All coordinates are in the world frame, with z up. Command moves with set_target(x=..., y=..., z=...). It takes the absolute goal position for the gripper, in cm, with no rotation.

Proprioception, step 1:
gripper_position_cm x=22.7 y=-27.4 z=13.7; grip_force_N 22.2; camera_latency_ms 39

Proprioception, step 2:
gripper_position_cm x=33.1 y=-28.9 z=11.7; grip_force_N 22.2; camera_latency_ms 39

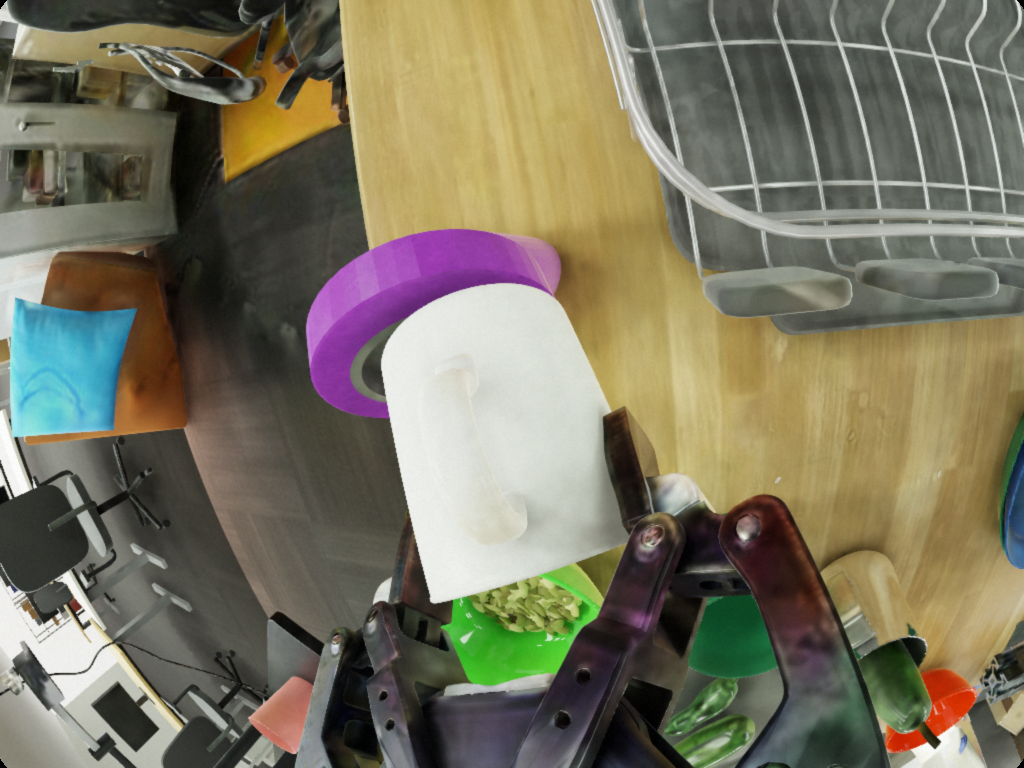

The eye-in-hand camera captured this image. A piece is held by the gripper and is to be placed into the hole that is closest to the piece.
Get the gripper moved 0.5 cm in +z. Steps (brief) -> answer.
Now at x=33.1 y=-28.9 z=11.7
Move by x=0.0 y=0.0 z=0.5
x: 33.1 + 0.0 = 33.1
y: -28.9 + 0.0 = -28.9
z: 11.7 + 0.5 = 12.2
Final answer: set_target(x=33.1, y=-28.9, z=12.2)
